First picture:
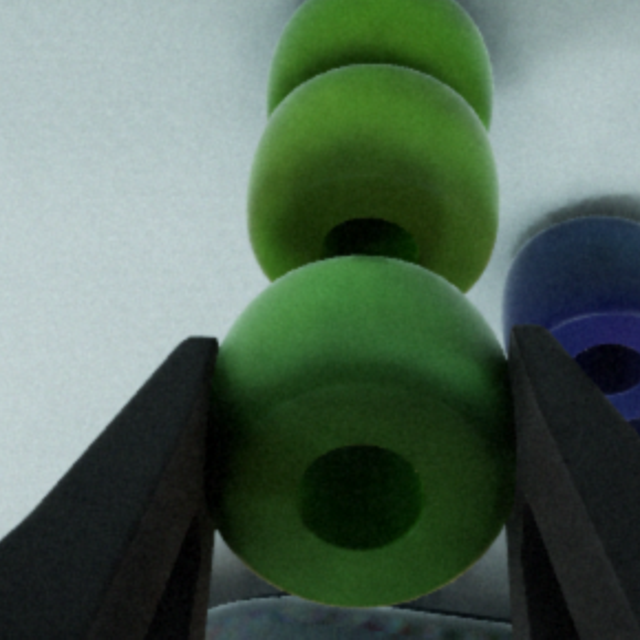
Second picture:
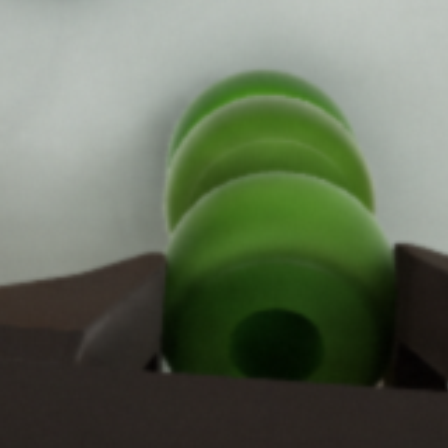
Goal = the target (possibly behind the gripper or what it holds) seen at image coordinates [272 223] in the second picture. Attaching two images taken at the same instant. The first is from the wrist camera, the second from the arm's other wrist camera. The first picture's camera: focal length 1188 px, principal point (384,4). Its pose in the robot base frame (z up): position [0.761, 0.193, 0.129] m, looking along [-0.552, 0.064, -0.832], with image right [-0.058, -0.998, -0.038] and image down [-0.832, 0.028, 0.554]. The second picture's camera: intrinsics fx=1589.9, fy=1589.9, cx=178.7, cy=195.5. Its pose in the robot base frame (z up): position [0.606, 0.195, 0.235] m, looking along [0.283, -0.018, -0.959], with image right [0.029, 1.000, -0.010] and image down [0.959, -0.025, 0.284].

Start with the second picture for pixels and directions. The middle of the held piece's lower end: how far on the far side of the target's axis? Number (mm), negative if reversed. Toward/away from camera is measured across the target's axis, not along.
-0.2

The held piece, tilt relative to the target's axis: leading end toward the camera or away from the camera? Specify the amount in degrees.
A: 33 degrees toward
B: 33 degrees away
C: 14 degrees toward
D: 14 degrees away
C

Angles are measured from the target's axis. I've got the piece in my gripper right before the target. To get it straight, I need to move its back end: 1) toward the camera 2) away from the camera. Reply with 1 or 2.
1

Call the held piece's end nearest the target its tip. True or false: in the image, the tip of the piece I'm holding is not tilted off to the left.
True

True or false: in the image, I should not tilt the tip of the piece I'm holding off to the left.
False

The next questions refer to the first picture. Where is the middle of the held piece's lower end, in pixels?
(360,363)

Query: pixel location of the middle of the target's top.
(369,254)

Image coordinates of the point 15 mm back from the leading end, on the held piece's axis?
(360,469)

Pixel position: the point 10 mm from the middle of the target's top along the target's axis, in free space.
(364,327)

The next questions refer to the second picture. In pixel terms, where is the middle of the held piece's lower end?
(279,257)

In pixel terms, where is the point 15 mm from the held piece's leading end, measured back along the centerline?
(277,330)

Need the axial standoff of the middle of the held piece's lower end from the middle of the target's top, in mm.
14.4 mm

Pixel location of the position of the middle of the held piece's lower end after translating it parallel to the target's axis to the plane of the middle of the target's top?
(273,221)

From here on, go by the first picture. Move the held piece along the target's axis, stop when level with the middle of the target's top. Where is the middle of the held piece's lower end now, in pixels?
(367,256)
